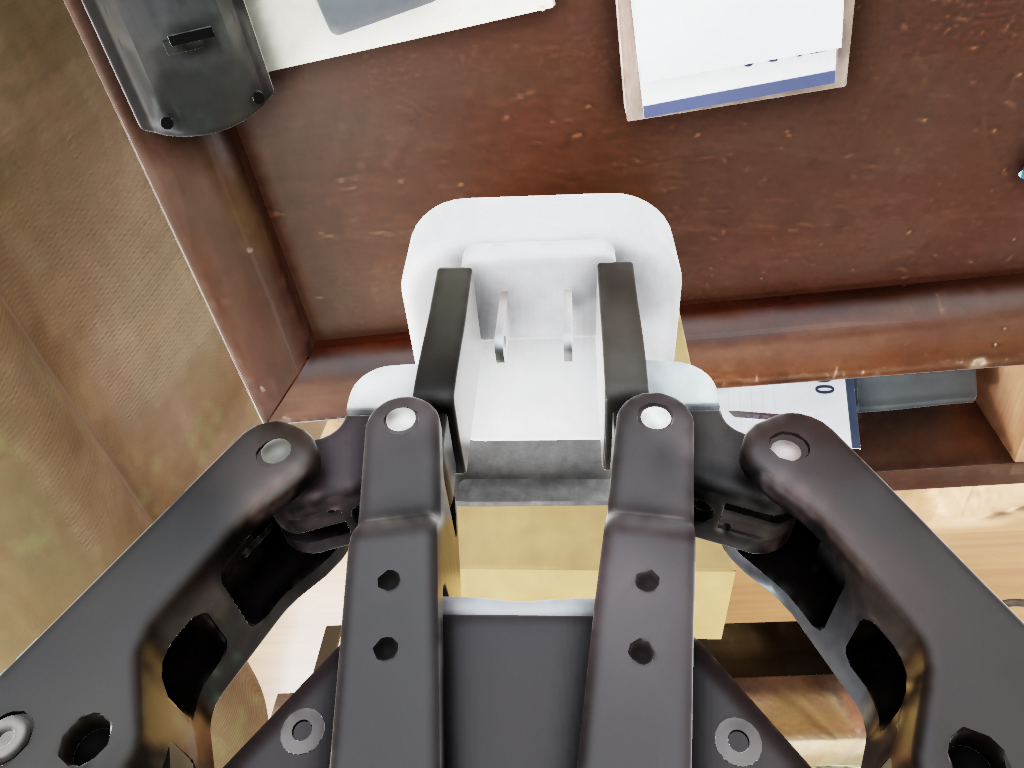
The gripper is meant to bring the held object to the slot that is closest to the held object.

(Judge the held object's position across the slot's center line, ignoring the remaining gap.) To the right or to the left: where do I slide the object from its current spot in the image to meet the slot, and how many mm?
To the right, 2.5 mm
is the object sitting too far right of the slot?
no
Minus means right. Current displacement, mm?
2.5 mm
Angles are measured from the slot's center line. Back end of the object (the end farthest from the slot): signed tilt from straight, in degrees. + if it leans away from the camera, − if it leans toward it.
-6°
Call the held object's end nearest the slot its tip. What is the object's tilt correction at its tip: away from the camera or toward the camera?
The tip needs 6° toward the camera.
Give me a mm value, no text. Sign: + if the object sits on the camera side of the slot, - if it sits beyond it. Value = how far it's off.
11.9
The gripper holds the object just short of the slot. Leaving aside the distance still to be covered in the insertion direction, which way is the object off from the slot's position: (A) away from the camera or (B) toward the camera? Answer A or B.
B
